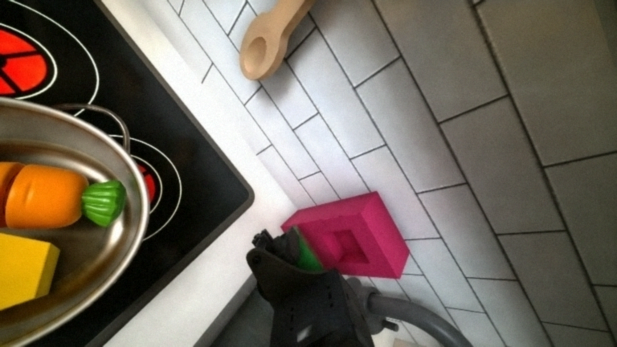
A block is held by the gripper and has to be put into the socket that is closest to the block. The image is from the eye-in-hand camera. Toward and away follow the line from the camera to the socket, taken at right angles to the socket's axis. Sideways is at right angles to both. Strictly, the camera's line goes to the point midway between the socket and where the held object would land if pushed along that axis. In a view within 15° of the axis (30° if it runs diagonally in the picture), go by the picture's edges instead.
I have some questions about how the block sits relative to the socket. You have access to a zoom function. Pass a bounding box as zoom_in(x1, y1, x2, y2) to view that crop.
zoom_in(270, 150, 420, 300)
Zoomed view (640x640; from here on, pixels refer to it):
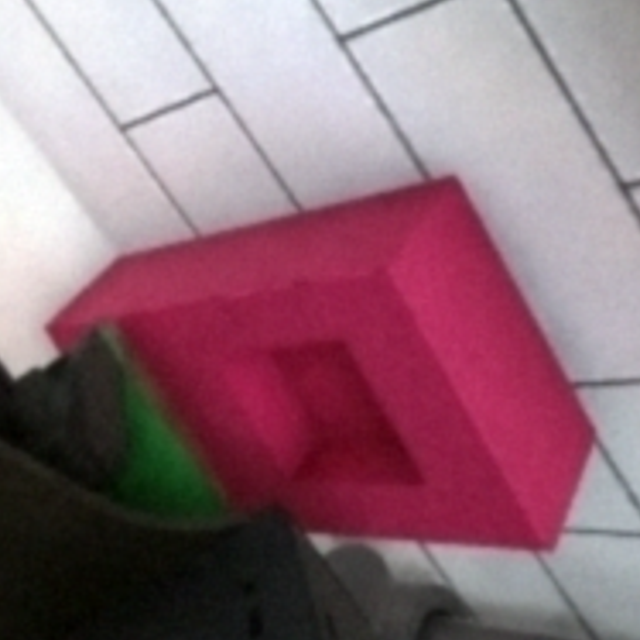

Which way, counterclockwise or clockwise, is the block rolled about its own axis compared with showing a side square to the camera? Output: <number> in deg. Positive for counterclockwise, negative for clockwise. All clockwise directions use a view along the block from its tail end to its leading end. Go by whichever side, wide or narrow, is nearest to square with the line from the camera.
-25

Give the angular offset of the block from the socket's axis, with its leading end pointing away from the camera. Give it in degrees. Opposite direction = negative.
-35

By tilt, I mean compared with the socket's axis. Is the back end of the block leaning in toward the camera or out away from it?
away

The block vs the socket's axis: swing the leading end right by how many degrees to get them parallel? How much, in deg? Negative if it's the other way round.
-14

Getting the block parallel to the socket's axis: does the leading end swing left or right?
left
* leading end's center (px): [169, 412]
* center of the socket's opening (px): [313, 415]
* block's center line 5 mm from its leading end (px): [150, 427]
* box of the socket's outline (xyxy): [211, 338, 428, 485]
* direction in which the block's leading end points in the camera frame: [0.80, -0.59, 0.10]
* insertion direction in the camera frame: [0.57, -0.45, 0.69]
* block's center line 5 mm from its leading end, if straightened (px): [155, 428]
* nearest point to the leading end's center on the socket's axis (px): [262, 491]
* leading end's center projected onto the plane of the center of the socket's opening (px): [225, 345]
